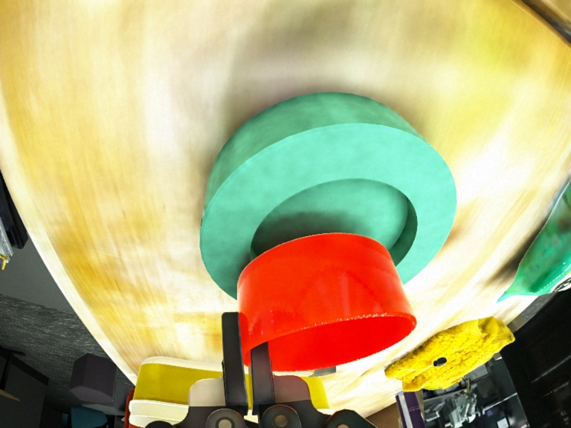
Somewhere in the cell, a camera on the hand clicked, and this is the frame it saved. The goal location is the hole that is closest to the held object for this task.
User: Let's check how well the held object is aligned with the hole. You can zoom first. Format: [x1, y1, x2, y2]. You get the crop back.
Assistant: [150, 108, 470, 428]
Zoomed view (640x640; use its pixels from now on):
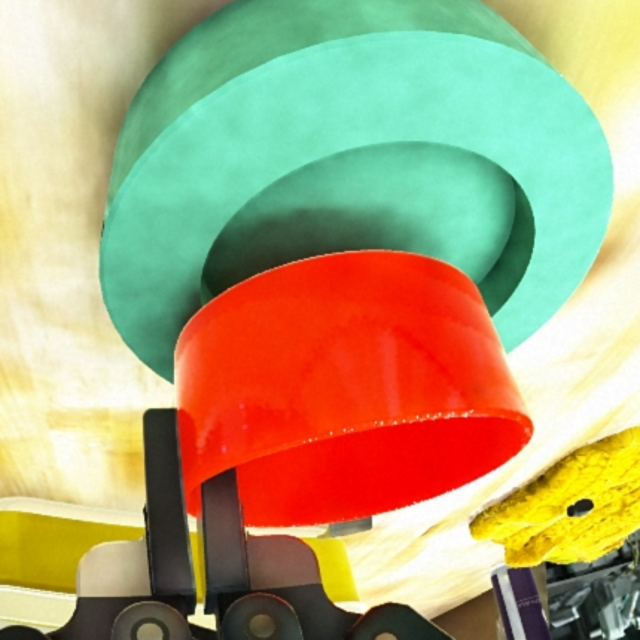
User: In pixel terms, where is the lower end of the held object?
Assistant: (330, 342)
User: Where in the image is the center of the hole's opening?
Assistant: (375, 284)
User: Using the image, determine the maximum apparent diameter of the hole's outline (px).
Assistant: 343 px
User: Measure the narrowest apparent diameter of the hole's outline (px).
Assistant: 224 px
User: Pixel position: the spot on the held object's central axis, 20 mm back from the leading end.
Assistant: (347, 422)
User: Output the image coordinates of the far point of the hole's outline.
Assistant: (392, 371)
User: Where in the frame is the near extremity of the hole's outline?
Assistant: (346, 149)
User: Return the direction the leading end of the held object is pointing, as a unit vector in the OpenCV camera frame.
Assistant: [-0.13, -0.74, 0.66]
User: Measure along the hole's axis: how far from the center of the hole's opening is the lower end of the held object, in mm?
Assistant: 6 mm
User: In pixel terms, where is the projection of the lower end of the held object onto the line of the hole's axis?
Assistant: (381, 303)
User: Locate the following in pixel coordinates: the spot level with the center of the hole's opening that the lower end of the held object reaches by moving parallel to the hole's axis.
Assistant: (326, 323)
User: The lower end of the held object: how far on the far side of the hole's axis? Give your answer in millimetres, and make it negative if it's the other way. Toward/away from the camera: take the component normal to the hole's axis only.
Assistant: 9
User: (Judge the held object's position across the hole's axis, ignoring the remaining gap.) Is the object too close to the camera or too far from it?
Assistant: Too far
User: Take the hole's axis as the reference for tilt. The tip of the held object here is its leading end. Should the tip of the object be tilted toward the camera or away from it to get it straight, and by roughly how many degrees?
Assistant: Away from the camera, 7°
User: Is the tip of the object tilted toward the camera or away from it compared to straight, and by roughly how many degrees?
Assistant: Toward the camera, 7°
